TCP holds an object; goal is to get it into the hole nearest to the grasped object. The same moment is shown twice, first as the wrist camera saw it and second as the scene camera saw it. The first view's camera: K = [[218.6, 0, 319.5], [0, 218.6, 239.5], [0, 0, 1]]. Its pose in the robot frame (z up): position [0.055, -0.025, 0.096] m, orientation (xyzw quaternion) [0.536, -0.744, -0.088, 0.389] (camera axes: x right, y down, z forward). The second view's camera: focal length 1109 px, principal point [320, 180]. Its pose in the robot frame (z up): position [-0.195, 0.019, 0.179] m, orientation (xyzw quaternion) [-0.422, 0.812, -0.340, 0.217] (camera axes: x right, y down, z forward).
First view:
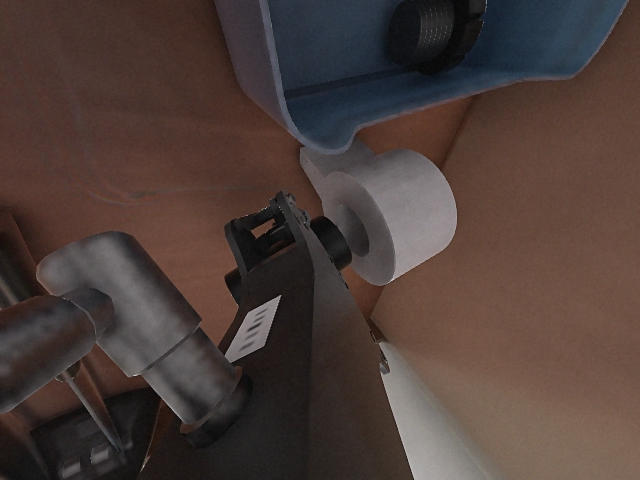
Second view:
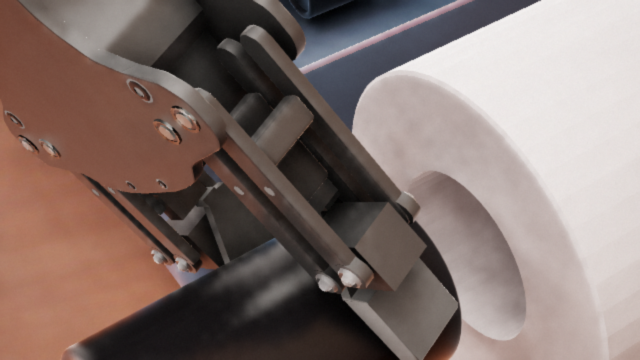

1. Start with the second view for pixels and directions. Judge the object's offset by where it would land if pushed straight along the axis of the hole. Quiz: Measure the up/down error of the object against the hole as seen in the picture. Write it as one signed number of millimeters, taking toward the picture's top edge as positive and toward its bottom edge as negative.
+2.9 mm

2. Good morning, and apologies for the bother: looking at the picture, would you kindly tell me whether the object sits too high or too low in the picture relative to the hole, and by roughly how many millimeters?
Too high, by 2.9 mm

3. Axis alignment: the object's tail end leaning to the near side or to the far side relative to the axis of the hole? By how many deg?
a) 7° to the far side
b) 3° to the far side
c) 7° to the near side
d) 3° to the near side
c

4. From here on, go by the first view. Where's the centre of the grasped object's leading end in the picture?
[333, 240]

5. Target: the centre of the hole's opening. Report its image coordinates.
[351, 231]

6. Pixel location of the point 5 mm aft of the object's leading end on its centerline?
[327, 243]

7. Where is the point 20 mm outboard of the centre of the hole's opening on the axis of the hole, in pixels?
[329, 242]

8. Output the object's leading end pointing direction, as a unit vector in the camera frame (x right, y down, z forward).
[0.80, -0.52, 0.30]

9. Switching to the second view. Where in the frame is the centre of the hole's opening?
[463, 256]

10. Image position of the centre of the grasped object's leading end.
[397, 278]

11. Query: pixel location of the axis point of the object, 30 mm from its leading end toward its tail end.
[292, 337]

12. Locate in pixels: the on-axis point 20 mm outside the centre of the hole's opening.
[394, 294]

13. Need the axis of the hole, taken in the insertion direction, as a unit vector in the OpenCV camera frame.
[0.83, -0.41, 0.37]

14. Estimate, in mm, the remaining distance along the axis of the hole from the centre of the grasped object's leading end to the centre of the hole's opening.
17.5 mm

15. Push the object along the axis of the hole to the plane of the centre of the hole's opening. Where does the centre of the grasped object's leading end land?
[457, 245]

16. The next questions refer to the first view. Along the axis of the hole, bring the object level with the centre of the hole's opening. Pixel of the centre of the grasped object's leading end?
[352, 230]
